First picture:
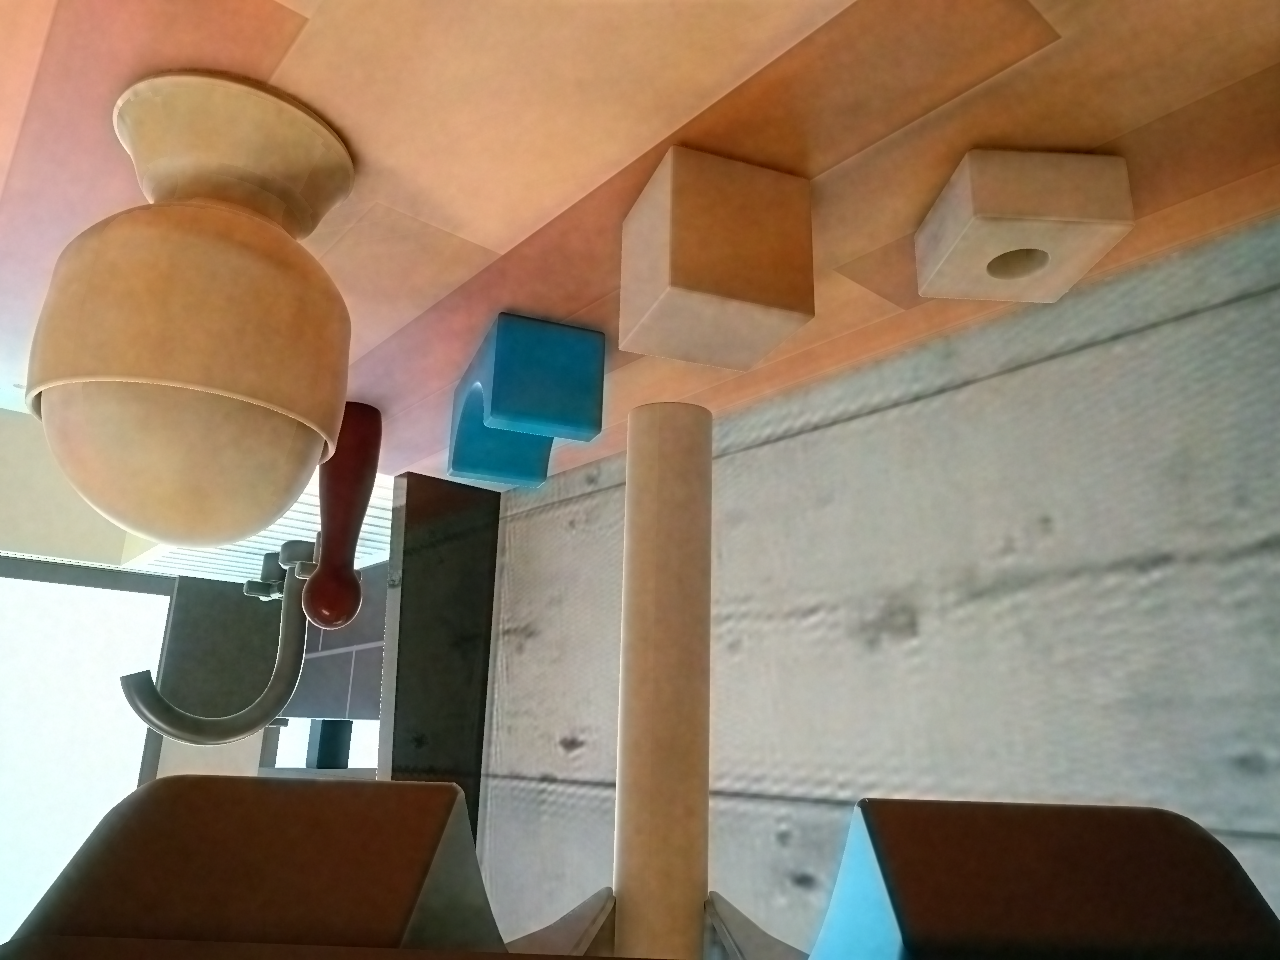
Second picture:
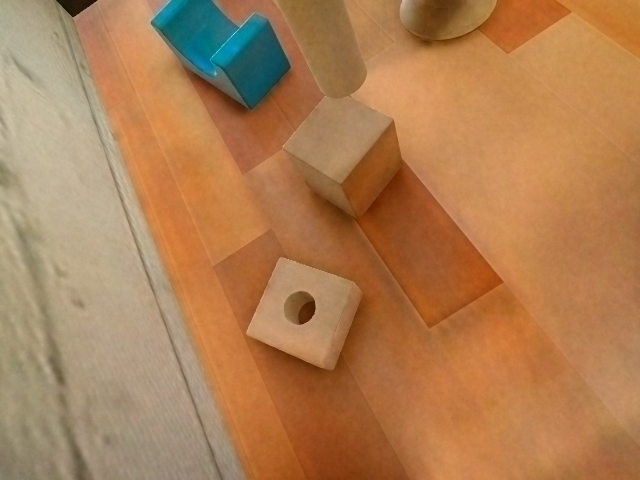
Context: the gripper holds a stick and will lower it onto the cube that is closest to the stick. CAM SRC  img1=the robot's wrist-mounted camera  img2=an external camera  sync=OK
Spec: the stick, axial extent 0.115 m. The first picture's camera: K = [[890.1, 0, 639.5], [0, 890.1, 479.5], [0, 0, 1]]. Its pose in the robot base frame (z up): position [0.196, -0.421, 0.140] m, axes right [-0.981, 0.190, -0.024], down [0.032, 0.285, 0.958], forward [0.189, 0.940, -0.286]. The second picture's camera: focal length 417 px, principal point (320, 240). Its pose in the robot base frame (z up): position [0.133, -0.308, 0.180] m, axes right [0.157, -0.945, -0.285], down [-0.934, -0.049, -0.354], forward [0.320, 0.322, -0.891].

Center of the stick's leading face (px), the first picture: (670, 413)
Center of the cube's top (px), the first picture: (712, 334)
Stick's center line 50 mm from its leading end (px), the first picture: (667, 695)
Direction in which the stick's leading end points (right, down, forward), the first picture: [0.02, -0.98, 0.21]
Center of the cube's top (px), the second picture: (335, 133)
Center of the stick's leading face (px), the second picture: (343, 78)
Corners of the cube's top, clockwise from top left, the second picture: (331, 86), (395, 118), (340, 185), (280, 147)
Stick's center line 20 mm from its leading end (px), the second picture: (319, 25)
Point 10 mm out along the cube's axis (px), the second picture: (328, 115)
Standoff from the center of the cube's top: 18.2 mm
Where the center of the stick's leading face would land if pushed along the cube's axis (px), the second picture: (355, 115)
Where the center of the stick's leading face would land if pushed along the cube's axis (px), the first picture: (671, 323)
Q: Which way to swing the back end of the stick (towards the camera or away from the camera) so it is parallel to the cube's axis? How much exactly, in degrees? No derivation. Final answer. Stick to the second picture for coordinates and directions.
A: Towards, 2.3°
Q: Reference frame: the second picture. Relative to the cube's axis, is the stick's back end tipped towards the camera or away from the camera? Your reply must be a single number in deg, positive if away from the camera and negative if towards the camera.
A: 2.3
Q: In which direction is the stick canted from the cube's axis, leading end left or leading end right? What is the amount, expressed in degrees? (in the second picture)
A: Right, 3.9°
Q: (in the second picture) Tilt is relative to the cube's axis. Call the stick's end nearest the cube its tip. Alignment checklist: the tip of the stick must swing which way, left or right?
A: left
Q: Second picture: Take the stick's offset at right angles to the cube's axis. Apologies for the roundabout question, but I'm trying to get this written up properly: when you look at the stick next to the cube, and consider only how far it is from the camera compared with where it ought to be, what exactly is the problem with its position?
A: It's too far from the camera
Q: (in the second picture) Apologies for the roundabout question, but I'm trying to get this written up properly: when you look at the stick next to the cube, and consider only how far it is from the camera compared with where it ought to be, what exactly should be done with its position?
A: Move it closer to the camera
